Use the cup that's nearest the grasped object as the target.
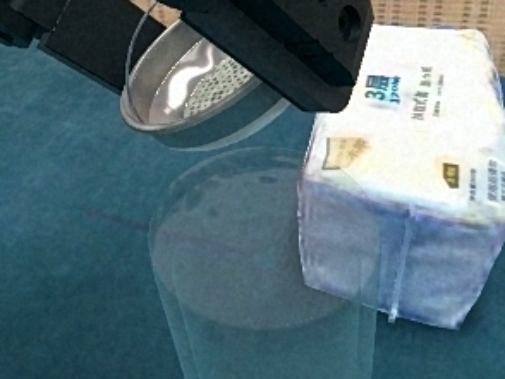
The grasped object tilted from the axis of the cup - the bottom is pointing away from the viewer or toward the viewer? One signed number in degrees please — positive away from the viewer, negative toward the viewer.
1
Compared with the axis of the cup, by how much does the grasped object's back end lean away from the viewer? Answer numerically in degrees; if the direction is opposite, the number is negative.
-1
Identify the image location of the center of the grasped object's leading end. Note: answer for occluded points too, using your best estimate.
[242, 88]
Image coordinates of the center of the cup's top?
[259, 220]
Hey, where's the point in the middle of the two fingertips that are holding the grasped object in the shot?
[228, 66]
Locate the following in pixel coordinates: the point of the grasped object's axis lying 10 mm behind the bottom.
[219, 59]
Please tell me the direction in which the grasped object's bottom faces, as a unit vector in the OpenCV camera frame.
[0.58, 0.69, 0.44]
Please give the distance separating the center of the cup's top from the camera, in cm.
15.2 cm
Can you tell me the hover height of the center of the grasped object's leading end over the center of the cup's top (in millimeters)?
46.6
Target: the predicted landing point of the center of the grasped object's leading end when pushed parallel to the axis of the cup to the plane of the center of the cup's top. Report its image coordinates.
[257, 220]
